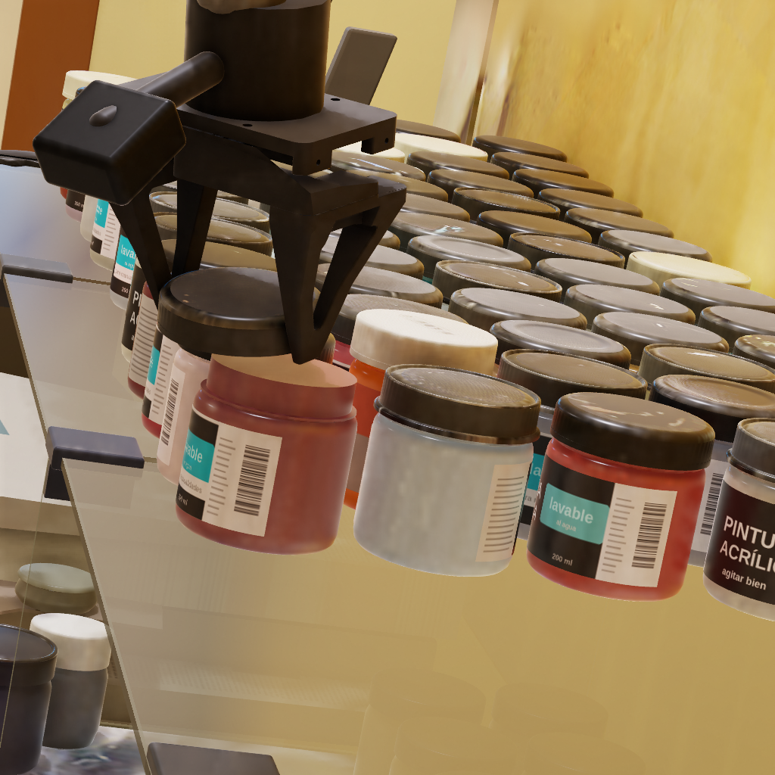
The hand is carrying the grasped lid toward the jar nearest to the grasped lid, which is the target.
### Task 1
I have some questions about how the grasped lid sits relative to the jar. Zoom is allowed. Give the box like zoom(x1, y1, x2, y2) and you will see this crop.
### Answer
zoom(70, 210, 430, 570)
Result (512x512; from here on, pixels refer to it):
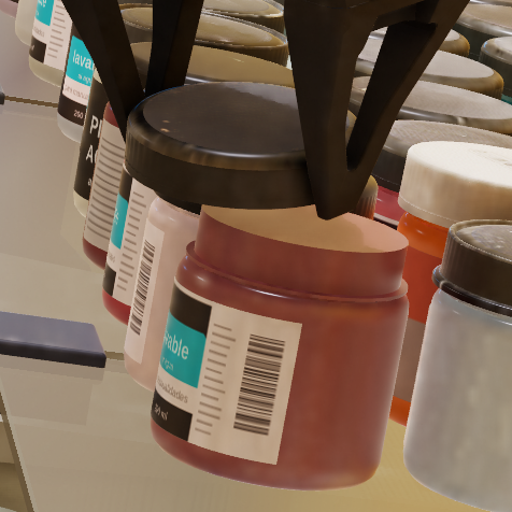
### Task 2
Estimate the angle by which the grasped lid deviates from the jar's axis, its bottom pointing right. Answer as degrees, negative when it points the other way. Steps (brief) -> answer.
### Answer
Bottom at (243, 166)
10 mm back along its center line: (245, 134)
If it were straight, that would be at (249, 133)
The difference has a component of 3.9 px left
At about 3.45 px/mm, that's 3.9 / 3.45 = 1.1 mm
Its back end leans asin(1.1 / 10) = 6° that way, so its bottom points right
So: 6
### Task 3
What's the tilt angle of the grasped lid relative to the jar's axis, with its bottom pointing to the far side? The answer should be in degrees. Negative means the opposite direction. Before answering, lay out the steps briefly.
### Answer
If it were straight, the grasped lid would be seen about 79° from end-on
It's seen about 70° from end-on
Its back end leans 79 - 70 = 9° to the near side, so its bottom points to the far side
So: 9
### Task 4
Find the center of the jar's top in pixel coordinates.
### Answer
(305, 223)
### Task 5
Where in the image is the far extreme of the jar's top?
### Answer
(308, 203)
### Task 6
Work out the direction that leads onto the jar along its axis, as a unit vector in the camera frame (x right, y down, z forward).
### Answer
[-0.18, 0.96, 0.20]
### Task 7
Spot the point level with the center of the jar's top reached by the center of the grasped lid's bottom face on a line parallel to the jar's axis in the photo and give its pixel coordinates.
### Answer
(236, 208)
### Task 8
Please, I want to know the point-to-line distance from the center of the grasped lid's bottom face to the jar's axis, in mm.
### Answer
21.1
